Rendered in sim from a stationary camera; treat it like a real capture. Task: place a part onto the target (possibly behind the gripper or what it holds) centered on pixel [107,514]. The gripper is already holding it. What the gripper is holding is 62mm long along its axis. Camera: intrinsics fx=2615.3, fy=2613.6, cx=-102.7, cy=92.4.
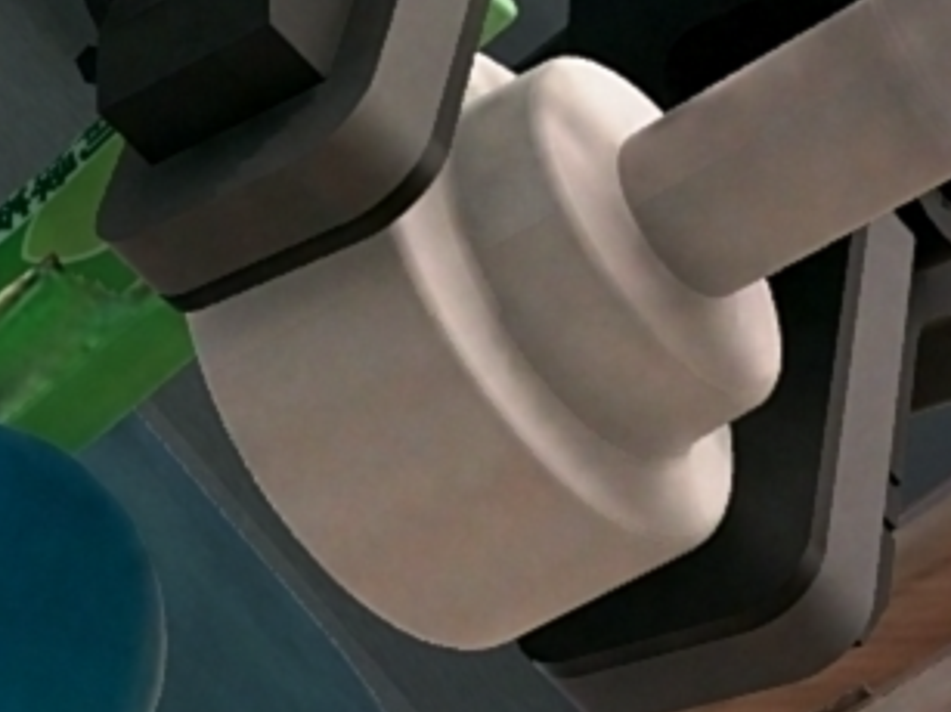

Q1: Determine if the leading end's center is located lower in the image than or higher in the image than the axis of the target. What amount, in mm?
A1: lower, 3.5 mm
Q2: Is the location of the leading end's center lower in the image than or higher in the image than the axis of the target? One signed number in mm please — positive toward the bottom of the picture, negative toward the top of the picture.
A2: 3.5
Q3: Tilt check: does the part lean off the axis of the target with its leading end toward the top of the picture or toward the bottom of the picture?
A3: up
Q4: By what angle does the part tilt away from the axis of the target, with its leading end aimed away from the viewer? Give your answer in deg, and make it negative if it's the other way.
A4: 13
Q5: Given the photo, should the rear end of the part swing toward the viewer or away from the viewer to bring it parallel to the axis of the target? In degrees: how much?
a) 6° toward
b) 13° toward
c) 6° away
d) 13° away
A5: d
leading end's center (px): (359, 394)
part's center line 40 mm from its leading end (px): (898, 91)
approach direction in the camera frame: [-0.72, 0.61, 0.33]
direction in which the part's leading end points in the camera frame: [-0.68, 0.50, 0.54]
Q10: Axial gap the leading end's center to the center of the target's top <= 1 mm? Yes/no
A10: no
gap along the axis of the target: 18.6 mm
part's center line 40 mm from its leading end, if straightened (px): (871, 14)
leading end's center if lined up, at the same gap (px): (320, 354)
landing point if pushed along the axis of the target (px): (146, 551)
